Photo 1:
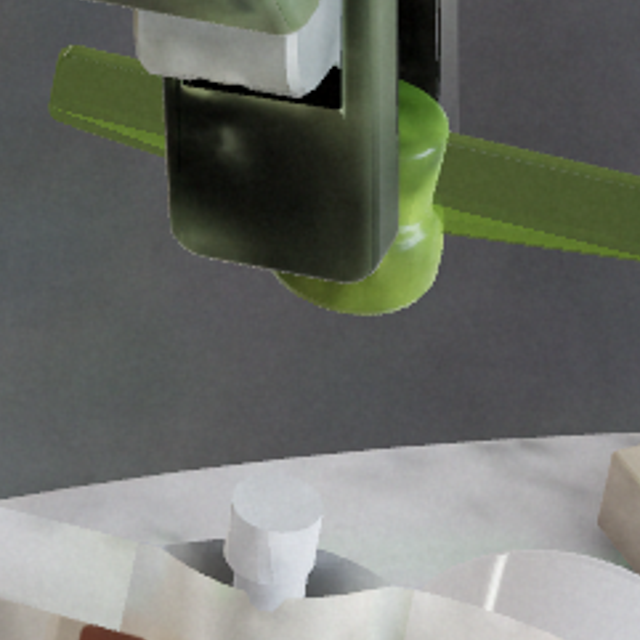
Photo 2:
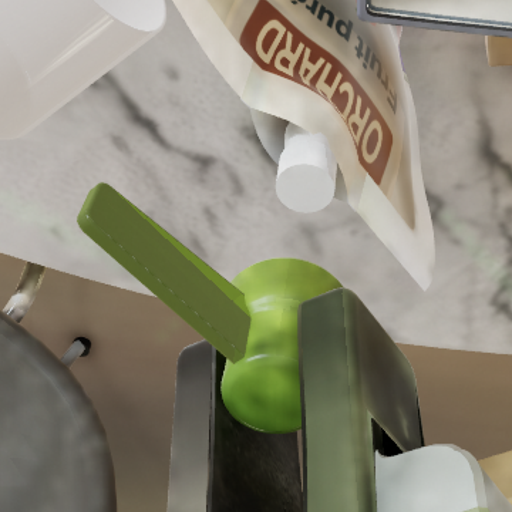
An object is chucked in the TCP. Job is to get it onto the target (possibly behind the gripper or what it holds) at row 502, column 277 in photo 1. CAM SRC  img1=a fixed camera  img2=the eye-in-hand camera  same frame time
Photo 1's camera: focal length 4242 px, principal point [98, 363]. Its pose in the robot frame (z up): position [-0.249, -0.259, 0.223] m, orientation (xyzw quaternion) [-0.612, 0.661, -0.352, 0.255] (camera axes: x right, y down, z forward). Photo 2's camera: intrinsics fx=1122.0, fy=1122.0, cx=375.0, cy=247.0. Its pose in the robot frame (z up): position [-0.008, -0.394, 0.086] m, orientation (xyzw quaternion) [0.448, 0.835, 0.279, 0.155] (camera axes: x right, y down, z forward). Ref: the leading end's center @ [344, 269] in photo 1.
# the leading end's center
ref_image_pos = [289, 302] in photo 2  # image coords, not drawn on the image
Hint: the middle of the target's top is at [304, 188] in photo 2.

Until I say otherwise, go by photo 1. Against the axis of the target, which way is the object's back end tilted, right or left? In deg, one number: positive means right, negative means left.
4
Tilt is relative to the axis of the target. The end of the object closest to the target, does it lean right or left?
It leans left.
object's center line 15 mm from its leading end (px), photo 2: [278, 370]
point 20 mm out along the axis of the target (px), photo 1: [301, 356]
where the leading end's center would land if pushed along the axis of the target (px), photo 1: [302, 522]
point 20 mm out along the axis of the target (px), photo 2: [297, 263]
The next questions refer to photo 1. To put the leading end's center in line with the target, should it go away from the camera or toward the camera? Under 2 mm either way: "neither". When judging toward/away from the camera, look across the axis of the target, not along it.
away
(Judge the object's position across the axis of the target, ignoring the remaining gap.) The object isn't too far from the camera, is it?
No, it isn't.
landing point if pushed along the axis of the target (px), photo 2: [303, 169]
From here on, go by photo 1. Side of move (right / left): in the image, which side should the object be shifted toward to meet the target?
Left
